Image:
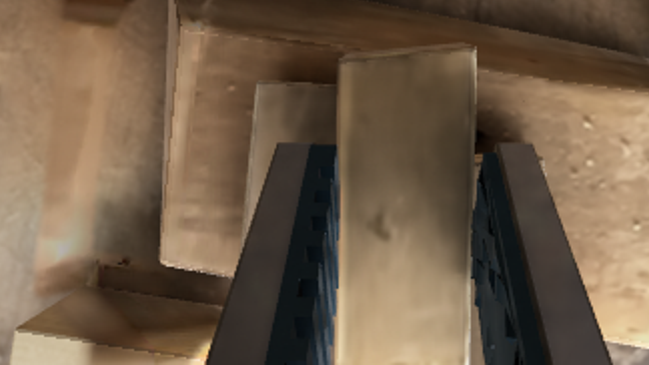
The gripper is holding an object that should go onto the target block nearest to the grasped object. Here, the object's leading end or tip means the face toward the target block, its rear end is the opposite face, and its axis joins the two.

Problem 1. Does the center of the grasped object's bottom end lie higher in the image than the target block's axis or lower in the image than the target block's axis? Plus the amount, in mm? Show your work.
Leading end at (403, 183), target block at (305, 195)
Gap along the axis ≈ 6.0 mm
Pushed straight on, it lands at (403, 177)
Its miss has a component of 17.0 px toward the top of the picture
Scale that way ≈ 5.28 px/mm
Offset = 17.0 / 5.28 = 3.2 mm
=> 3.2 mm higher
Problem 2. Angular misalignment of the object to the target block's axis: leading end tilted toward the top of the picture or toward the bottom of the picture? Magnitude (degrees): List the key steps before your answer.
Leading end at (403, 183)
10 mm back along its center line: (403, 205)
If it were straight, that would be at (402, 195)
The difference has a component of 9.7 px toward the bottom of the picture
At about 6.34 px/mm, that's 9.7 / 6.34 = 1.5 mm
Its rear end leans asin(1.5 / 10) = 9° that way, so its leading end points toward the top of the picture
=> 9° up
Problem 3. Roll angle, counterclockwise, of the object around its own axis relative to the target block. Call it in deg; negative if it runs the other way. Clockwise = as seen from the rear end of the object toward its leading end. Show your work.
Across its leading end, its midline runs from (342, 183) to (463, 184)
Matched to the target block, that would run from (342, 181) to (463, 185)
So it's rolled about 2° counterclockwise
=> 2
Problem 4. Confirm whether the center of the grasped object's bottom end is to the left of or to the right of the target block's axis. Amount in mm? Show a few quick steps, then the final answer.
Leading end at (403, 183), target block at (305, 195)
Gap along the axis ≈ 6.0 mm
Pushed straight on, it lands at (403, 177)
Its miss has a component of 97.1 px right
Scale that way ≈ 5.03 px/mm
Offset = 97.1 / 5.03 = 19.3 mm
=> 19.3 mm right
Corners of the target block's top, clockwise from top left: (254, 78), (375, 84), (360, 321), (230, 315)
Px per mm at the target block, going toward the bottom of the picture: 5.3
